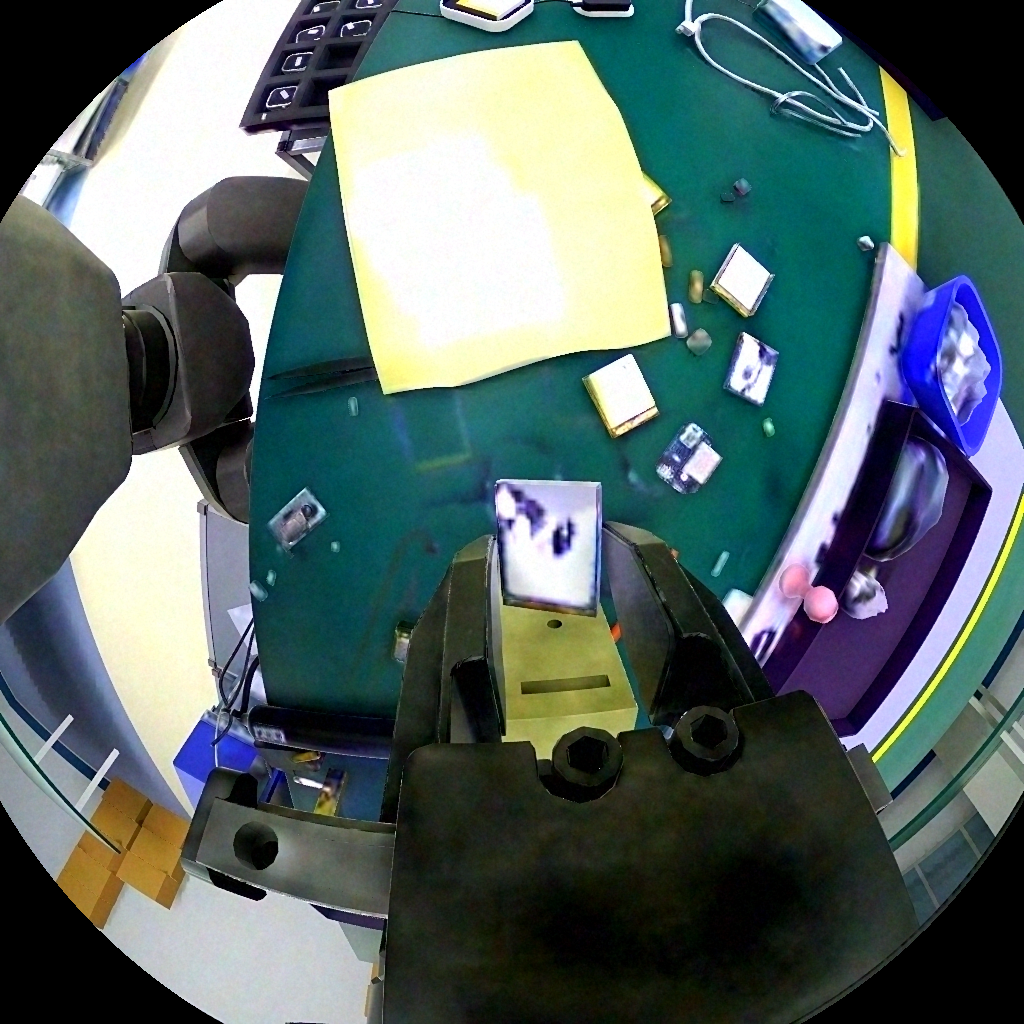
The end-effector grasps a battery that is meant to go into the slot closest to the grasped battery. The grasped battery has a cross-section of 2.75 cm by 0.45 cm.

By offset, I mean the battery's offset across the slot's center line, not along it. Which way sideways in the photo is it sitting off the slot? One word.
left

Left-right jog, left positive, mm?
-4.9 mm

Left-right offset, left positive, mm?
4.9 mm

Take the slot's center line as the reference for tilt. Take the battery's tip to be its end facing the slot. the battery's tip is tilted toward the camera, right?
yes

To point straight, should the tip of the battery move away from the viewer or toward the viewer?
away

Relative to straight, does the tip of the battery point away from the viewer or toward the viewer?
toward

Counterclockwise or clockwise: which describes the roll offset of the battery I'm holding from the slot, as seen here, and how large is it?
Clockwise, 23°.

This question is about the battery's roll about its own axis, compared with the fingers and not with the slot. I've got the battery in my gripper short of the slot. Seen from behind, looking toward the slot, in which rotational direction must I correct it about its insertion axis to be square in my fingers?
Counter-clockwise

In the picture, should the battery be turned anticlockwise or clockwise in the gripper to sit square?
anticlockwise
